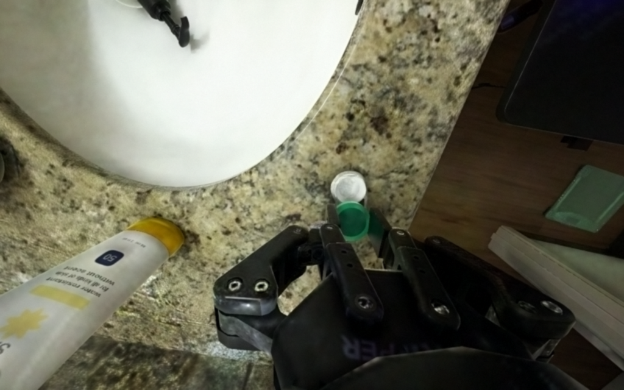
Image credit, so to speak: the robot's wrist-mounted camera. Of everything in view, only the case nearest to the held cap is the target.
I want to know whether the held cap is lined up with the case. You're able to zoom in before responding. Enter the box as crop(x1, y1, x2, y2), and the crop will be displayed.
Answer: crop(290, 140, 420, 270)
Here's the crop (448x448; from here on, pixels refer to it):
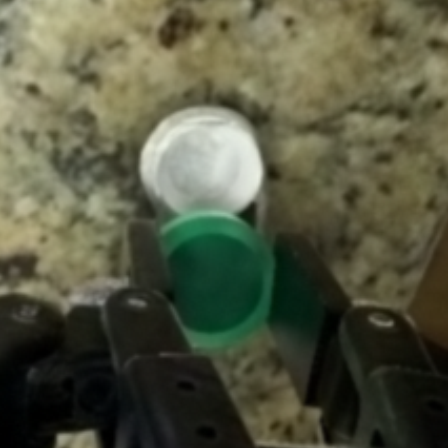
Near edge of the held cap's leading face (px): (184, 213)
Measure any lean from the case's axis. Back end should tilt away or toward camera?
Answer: away
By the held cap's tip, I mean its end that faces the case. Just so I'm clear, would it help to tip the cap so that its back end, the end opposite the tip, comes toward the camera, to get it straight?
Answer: No
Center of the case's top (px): (207, 175)
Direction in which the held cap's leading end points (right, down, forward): [0.01, -0.15, 0.99]
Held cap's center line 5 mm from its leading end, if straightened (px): (207, 283)
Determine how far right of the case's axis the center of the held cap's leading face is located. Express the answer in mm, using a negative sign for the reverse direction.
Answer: -8
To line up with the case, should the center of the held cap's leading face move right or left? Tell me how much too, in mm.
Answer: 8 mm right
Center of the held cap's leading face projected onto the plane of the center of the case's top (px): (198, 248)
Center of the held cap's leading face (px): (205, 273)
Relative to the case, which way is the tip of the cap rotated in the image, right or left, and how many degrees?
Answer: Left, 6 degrees
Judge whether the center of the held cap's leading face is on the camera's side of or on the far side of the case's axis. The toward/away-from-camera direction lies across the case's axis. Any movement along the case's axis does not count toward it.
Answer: Far side
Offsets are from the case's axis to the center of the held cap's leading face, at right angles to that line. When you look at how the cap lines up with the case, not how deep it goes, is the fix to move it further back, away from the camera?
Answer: No
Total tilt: 13°
